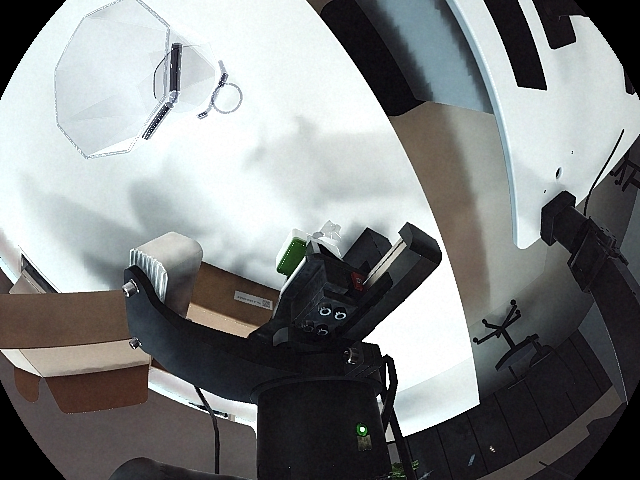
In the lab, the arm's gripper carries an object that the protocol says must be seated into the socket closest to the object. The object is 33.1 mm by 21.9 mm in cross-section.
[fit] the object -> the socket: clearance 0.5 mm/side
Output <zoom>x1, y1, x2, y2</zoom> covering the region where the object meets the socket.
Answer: <zoom>260, 210, 390, 340</zoom>
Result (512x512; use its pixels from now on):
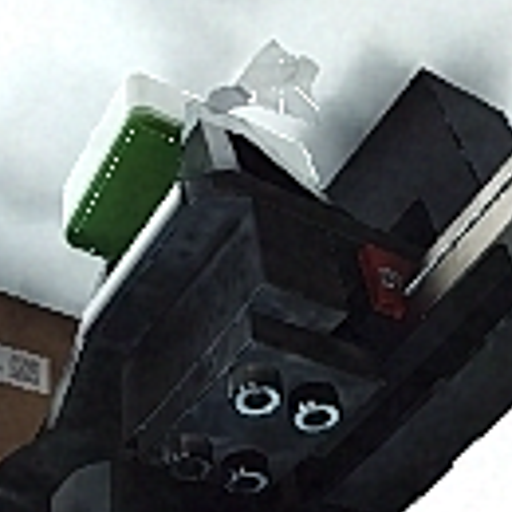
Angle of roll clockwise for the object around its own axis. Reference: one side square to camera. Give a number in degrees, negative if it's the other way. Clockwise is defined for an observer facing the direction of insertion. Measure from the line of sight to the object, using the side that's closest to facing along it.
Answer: +28
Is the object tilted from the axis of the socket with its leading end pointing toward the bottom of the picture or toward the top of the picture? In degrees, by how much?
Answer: 0°
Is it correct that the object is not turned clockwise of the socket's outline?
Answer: Yes
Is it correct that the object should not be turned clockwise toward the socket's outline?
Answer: No
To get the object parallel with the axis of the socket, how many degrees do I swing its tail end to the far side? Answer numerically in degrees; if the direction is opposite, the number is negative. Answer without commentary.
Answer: -1
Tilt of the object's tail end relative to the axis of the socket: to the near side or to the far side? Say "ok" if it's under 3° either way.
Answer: ok
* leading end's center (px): [279, 230]
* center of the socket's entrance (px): [388, 275]
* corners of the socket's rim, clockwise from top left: [420, 193], [447, 259], [354, 357], [337, 289]
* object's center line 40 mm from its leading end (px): [112, 161]
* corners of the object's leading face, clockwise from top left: [309, 147], [331, 201], [249, 314], [235, 255]
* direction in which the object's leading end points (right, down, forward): [0.85, 0.39, 0.35]
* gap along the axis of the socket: 31.6 mm
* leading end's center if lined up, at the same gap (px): [275, 230]
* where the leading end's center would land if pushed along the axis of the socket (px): [393, 276]
